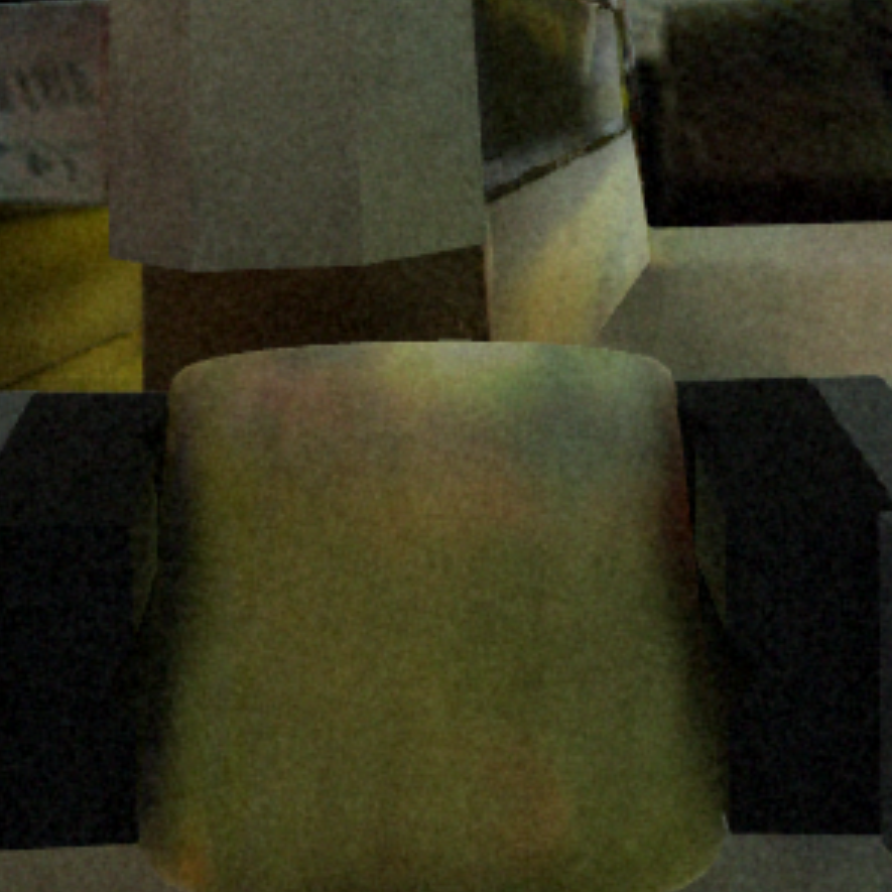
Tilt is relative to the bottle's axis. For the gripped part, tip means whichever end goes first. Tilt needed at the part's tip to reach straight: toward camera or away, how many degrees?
Toward, 18°

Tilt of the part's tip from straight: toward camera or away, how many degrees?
Away, 18°

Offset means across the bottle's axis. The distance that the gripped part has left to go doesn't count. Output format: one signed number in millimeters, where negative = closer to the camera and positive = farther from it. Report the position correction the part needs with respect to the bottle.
4.9

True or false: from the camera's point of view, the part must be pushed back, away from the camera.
True

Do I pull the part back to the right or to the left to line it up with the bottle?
left

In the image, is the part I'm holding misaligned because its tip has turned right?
Yes

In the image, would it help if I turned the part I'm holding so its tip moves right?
No

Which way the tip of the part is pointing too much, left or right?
It points too much to the right.
